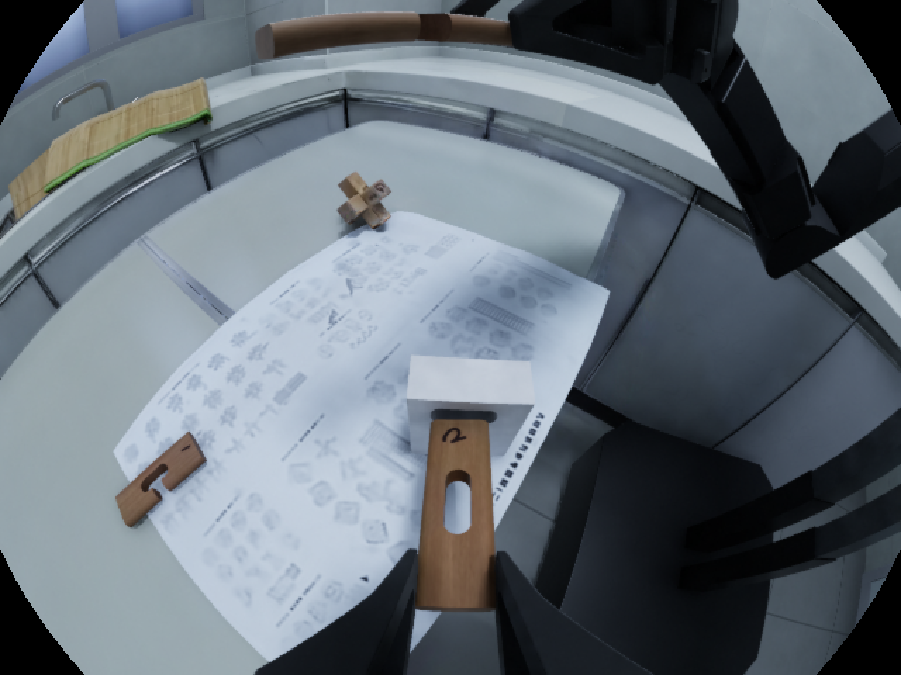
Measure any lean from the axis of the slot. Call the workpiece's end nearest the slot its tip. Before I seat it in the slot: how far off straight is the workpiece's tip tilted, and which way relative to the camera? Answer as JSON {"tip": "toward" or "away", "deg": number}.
{"tip": "away", "deg": 16}
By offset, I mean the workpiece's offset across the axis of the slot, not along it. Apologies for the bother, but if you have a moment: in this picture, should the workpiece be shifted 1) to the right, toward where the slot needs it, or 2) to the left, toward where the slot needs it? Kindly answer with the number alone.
1
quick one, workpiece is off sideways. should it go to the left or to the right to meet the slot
to the right
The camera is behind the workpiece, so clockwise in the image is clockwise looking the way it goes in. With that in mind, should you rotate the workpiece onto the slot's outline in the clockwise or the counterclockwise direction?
Rotate it in the clockwise direction.
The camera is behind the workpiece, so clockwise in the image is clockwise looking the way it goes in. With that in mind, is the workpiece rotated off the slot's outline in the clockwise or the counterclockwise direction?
It's rotated off in the counterclockwise direction.
